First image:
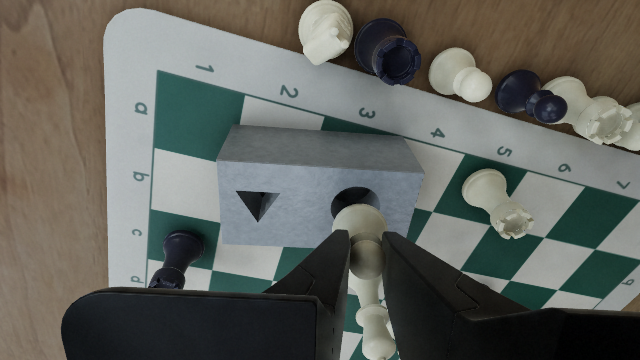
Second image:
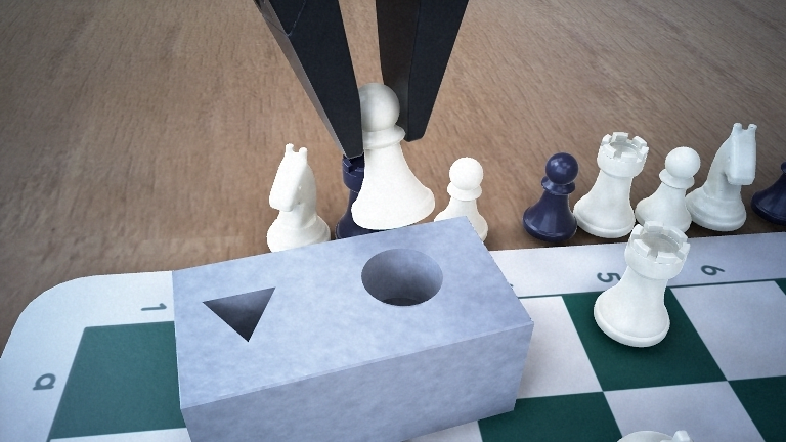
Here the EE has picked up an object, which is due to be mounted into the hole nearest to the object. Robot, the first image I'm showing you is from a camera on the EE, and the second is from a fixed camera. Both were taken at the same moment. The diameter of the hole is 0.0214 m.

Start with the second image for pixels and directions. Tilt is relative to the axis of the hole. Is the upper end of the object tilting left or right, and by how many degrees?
Left, 12 degrees
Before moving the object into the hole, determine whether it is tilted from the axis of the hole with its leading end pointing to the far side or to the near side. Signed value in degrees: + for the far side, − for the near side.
-16
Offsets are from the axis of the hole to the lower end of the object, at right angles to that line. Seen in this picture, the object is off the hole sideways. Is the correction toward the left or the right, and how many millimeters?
Toward the right, 2.5 mm
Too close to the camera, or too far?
Too far.
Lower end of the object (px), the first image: [359, 228]
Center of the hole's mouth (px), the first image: [355, 207]
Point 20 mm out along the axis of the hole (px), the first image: [362, 238]
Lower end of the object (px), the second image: [394, 213]
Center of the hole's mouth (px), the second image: [402, 275]
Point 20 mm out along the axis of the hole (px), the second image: [404, 216]
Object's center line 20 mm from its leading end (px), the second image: [379, 136]
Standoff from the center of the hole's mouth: 18.7 mm
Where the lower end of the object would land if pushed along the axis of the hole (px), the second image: [393, 268]
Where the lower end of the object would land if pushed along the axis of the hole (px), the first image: [353, 201]
